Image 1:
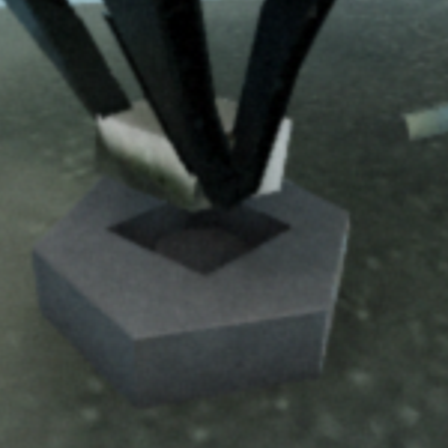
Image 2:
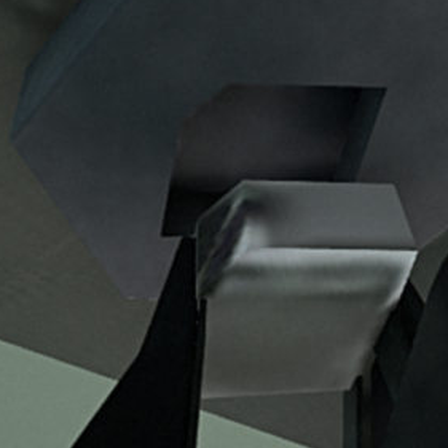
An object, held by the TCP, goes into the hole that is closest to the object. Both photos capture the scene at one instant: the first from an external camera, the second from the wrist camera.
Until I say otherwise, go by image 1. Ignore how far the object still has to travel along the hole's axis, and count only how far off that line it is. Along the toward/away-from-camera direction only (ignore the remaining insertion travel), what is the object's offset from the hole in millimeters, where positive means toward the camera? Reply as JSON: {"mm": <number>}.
{"mm": 6.1}

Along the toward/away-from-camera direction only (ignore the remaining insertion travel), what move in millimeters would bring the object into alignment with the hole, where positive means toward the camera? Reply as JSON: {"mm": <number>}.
{"mm": -6.1}
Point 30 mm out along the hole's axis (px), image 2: (278, 283)
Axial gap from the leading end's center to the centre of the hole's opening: 19.5 mm
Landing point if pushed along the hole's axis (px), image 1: (188, 239)
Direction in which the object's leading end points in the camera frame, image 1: [-0.14, 0.94, 0.30]

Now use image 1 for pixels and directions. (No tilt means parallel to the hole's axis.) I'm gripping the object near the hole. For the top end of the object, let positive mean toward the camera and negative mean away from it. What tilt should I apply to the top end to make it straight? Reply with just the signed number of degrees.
9
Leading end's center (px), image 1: (188, 180)
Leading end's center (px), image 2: (278, 265)
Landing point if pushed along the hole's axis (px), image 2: (271, 193)
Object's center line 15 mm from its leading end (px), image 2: (285, 318)

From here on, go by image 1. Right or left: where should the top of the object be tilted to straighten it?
left

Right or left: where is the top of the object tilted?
right

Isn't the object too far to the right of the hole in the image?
No

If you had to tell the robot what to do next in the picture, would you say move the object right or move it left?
I'd say move it right.
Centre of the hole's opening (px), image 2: (266, 167)
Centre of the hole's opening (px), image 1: (200, 228)
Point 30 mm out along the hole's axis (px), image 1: (201, 137)

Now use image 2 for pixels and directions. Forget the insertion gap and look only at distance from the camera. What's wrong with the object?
Too far from the camera.

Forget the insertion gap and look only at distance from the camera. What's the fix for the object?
Move it toward the camera.

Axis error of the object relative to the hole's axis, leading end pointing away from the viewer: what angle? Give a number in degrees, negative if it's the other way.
+11
